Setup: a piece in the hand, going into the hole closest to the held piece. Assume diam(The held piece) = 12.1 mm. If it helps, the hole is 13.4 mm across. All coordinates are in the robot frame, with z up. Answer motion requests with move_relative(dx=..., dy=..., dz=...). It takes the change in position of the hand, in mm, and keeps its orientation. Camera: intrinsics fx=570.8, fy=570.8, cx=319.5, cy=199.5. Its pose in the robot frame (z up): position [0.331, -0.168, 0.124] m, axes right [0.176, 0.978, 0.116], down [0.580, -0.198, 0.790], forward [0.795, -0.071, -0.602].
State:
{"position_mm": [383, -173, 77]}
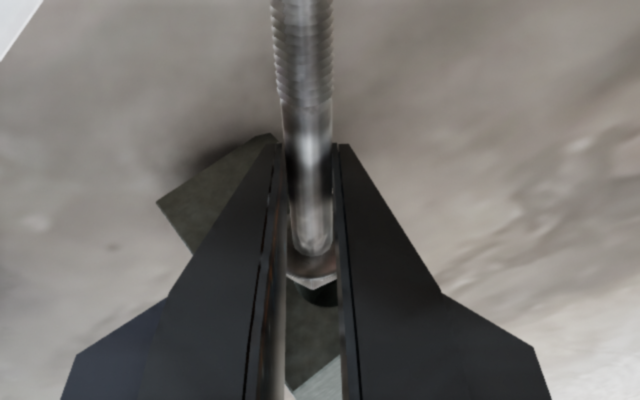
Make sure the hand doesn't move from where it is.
move_relative(dx=0, dy=0, dz=0)
